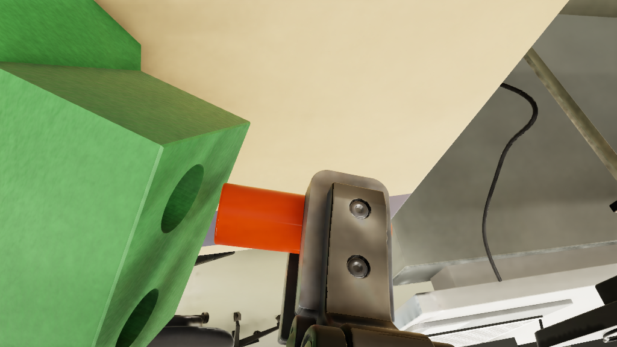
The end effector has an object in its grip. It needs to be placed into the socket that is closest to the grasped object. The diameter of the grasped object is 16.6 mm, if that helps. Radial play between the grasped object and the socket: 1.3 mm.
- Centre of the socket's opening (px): (183, 198)
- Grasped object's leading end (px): (218, 213)
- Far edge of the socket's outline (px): (193, 203)
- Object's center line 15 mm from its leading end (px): (273, 220)
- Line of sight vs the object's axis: 87.3°
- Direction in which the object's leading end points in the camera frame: [-0.98, -0.15, -0.14]
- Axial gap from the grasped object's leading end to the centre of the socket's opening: 8.0 mm
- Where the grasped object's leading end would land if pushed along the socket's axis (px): (192, 200)
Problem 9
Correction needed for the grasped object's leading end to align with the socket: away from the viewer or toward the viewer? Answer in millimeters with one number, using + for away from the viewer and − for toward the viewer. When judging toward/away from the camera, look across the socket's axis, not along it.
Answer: -7.7
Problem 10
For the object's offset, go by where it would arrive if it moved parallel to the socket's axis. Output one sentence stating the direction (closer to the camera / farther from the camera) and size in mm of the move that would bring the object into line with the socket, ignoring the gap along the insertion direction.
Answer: Move it 7.7 mm closer to the camera.
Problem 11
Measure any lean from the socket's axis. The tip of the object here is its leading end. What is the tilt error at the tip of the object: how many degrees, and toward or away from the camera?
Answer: 9.4° toward the camera
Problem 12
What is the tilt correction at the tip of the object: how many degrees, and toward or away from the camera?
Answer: 9.4° away from the camera
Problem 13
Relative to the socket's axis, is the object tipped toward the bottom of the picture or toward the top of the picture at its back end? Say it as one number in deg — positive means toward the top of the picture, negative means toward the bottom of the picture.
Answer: 18.3
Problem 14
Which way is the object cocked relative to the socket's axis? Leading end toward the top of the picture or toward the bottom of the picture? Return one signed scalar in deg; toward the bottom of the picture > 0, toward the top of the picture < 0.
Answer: 18.3
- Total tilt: 20.5°
